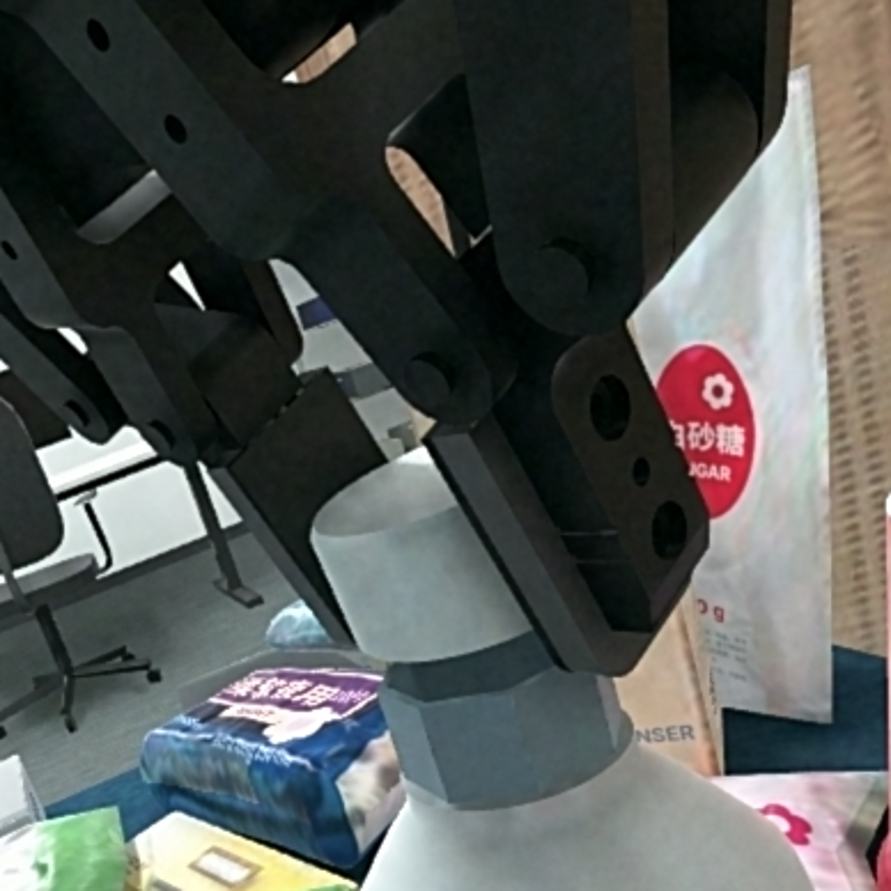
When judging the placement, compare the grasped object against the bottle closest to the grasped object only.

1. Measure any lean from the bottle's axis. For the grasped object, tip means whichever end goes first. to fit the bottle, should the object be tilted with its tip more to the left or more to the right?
left
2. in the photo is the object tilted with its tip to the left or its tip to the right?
right
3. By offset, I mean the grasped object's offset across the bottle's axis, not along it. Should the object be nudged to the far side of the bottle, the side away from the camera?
No
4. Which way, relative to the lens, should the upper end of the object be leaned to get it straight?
Away from the lens
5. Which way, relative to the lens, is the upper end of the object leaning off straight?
Toward the lens
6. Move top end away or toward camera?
away
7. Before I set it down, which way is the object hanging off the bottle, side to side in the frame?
Right
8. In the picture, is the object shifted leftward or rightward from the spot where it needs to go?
It's shifted rightward.
